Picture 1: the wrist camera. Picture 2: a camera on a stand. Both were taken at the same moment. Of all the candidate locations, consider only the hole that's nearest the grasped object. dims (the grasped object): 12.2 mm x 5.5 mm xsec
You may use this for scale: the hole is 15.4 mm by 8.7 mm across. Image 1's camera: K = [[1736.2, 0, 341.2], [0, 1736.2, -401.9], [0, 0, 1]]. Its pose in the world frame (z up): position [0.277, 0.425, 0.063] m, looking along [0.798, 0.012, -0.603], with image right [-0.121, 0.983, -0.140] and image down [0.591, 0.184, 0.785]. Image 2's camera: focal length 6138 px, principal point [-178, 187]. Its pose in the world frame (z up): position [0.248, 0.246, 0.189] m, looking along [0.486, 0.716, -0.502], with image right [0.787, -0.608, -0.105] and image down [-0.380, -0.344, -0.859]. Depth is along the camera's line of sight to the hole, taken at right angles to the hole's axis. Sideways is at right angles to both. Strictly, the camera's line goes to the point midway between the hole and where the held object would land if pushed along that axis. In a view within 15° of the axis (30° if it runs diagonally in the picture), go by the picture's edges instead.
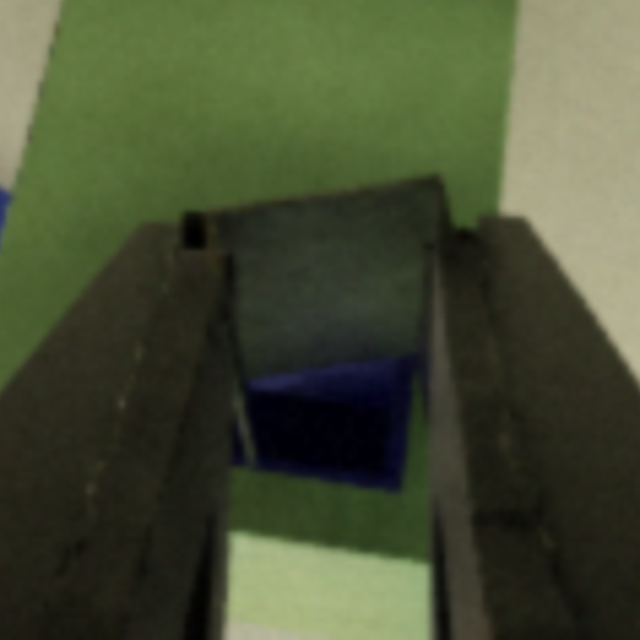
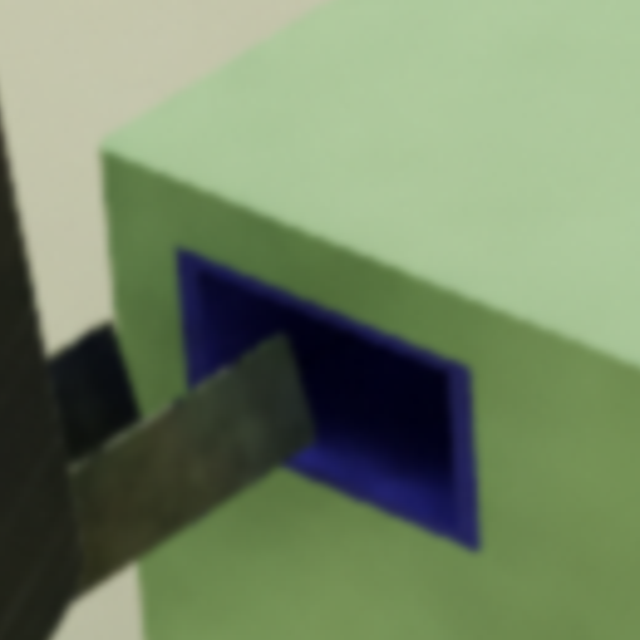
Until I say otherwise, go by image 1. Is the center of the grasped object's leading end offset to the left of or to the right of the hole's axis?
Right

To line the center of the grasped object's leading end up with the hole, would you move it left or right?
Left

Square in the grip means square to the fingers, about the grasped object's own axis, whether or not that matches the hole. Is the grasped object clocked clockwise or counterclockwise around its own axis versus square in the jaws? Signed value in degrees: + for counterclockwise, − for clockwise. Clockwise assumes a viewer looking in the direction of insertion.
10.0

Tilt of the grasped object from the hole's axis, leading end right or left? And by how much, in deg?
Right, 0.3 degrees

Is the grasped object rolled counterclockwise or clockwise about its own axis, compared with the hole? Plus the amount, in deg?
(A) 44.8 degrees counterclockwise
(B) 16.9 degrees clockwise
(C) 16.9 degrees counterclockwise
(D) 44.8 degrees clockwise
C

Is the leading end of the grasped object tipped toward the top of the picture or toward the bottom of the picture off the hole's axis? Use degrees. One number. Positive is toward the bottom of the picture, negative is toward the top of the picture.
-0.5

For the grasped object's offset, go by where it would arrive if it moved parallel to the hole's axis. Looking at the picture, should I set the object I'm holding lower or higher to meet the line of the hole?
higher
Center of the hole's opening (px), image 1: [277, 388]
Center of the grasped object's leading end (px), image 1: [336, 404]
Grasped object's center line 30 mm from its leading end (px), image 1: [331, 268]
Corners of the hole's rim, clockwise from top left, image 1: [178, 304], [399, 338], [382, 477], [152, 440]
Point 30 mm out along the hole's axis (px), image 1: [261, 249]
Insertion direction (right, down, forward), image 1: [0.00, 0.61, 0.79]
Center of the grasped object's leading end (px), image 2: [210, 380]
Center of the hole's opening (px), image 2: [326, 398]
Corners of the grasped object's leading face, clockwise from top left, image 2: [104, 320], [286, 333], [319, 441], [137, 424]
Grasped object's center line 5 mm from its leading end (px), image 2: [137, 426]
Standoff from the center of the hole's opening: 3.3 mm
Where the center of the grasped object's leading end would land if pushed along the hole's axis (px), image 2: [257, 349]
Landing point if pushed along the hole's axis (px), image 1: [336, 416]
